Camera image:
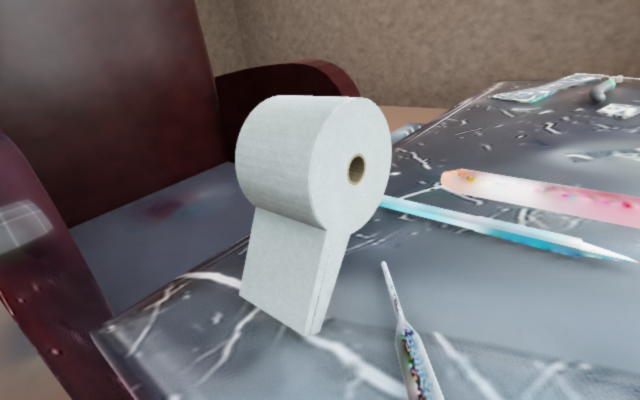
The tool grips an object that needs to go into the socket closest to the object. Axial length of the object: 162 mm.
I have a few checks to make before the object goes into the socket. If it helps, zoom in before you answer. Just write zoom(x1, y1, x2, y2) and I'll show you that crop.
zoom(290, 30, 530, 270)
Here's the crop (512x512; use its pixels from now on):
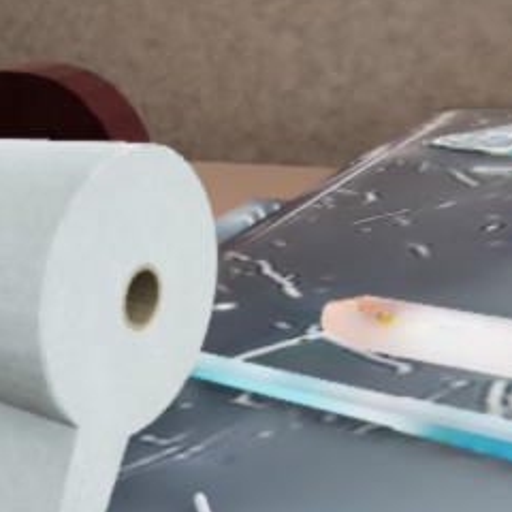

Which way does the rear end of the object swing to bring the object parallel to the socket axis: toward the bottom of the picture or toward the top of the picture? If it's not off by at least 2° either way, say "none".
none

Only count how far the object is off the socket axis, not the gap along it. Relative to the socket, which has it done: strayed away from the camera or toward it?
toward

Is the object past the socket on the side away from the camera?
No
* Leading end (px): (327, 316)
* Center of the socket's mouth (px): (142, 297)
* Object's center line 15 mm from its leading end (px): (438, 335)
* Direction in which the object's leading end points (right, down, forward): [-0.74, -0.21, 0.64]
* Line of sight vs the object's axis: 68°
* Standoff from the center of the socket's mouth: 34.0 mm
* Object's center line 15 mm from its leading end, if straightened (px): (439, 335)
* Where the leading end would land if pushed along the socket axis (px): (135, 282)
